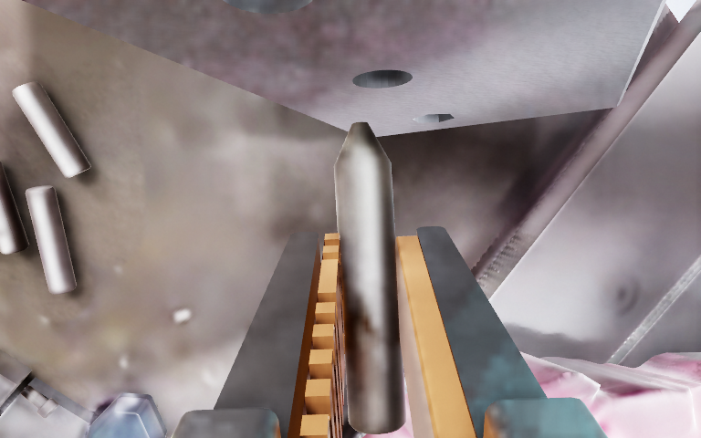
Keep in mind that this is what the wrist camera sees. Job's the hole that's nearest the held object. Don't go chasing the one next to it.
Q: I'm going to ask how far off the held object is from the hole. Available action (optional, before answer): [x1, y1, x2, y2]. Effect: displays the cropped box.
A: [140, 20, 440, 320]
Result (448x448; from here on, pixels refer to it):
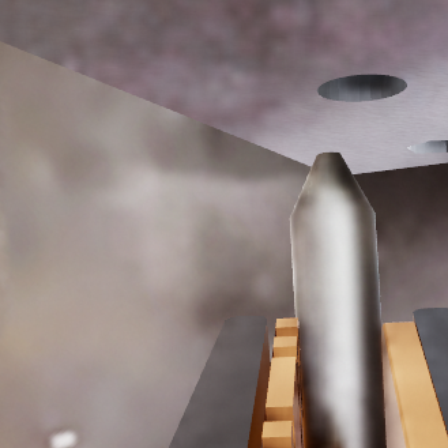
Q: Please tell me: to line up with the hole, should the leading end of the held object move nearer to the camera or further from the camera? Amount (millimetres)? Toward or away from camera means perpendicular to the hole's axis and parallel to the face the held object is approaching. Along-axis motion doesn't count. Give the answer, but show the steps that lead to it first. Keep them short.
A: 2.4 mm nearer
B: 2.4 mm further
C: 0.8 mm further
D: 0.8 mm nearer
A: Leading end at [328, 154], hole at [362, 88]
Gap along the axis ≈ 7.0 mm
Pushed straight in, it lands at [325, 83]
Its miss has a component of 7.2 px nearer to the camera
Scale that way ≈ 3.01 px/mm
Offset = 7.2 / 3.01 = 2.4 mm
Final answer: B
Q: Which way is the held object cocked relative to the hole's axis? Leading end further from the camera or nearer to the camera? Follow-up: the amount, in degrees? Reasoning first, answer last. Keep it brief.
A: Leading end at [328, 154]
20 mm back along its center line: [340, 357]
If it were straight, that would be at [337, 357]
The difference has a component of 0.2 px nearer to the camera
At about 0.67 px/mm, that's 0.2 / 0.67 = 0.3 mm
Its back end leans asin(0.3 / 20) = 1° that way, so its leading end points further from the camera
Final answer: 1° further
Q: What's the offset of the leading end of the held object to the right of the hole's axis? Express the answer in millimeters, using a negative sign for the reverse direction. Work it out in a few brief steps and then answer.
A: Leading end at [328, 154], hole at [362, 88]
Gap along the axis ≈ 7.0 mm
Pushed straight in, it lands at [325, 83]
Its miss has a component of 36.2 px to the left
Scale that way ≈ 9.98 px/mm
Offset = 36.2 / 9.98 = 3.6 mm
Final answer: -3.6
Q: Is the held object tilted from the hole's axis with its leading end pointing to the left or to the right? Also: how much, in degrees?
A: 1° left
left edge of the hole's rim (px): [316, 91]
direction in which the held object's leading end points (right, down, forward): [-0.06, -1.00, 0.03]
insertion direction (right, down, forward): [-0.04, -1.00, 0.02]
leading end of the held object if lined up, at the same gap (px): [365, 157]
